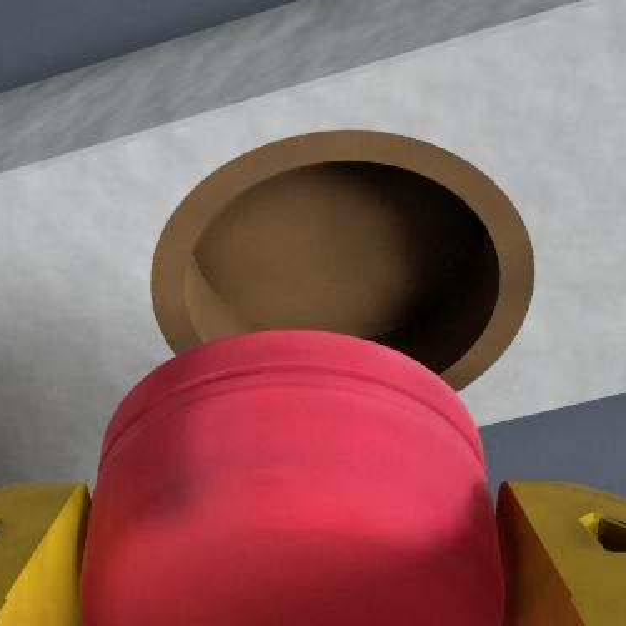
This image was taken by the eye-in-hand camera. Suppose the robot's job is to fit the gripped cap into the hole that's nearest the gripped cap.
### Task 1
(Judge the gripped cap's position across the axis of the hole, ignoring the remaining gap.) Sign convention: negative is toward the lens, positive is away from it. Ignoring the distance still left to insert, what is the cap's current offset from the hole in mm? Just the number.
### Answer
-6.1
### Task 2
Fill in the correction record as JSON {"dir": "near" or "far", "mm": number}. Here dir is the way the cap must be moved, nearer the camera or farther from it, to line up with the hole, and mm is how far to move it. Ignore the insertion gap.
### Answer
{"dir": "far", "mm": 6.1}
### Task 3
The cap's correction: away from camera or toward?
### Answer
Away from the camera.
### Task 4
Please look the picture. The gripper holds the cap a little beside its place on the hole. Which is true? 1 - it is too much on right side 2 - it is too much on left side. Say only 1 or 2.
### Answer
2
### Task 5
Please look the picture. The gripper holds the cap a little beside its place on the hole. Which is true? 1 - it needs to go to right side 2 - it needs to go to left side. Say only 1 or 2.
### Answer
1
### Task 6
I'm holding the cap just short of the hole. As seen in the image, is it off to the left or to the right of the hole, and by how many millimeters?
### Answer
To the left, 5.4 mm
